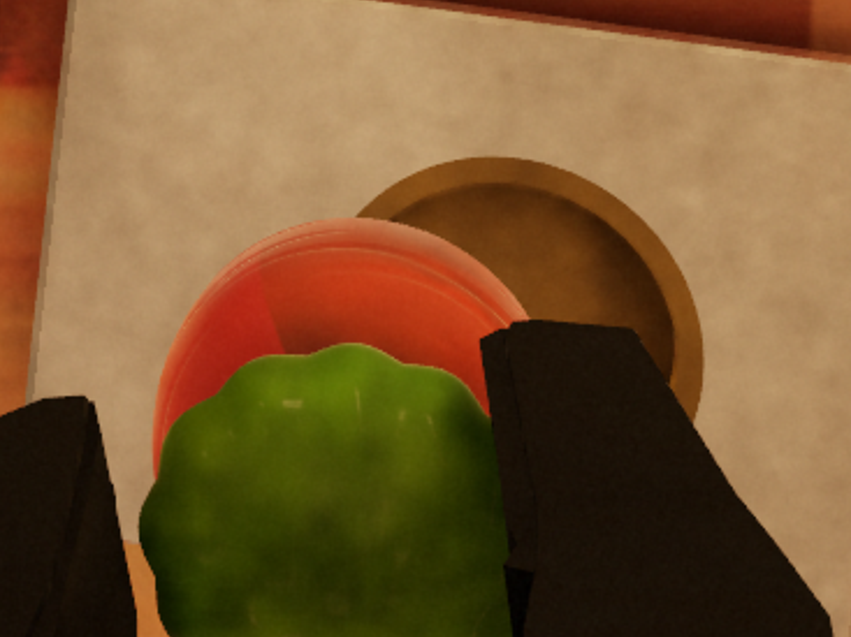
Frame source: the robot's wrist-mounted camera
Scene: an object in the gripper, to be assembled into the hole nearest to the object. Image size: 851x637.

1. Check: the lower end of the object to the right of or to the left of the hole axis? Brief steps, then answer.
Leading end at [355, 414], hole at [497, 358]
Gap along the axis ≈ 56.9 mm
Pushed straight in, it lands at [409, 299]
Its miss has a component of 88.5 px to the left
Scale that way ≈ 8.38 px/mm
Offset = 88.5 / 8.38 = 10.6 mm
Answer: Left
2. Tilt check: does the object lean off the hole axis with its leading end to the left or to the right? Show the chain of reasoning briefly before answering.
Leading end at [355, 414]
30 mm back along its center line: [345, 501]
If it were straight, that would be at [313, 504]
The difference has a component of 31.7 px to the right
At about 12.49 px/mm, that's 31.7 / 12.49 = 2.5 mm
Its rear end leans asin(2.5 / 30) = 5° that way, so its leading end points to the left
Answer: Left
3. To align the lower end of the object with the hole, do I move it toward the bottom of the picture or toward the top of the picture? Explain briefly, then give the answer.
Leading end at [355, 414], hole at [497, 358]
Gap along the axis ≈ 56.9 mm
Pushed straight in, it lands at [409, 299]
Its miss has a component of 56.0 px toward the top of the picture
Scale that way ≈ 8.22 px/mm
Offset = 56.0 / 8.22 = 6.8 mm
Answer: Down
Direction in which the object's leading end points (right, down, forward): [0.05, -0.11, 0.99]
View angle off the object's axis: 13°
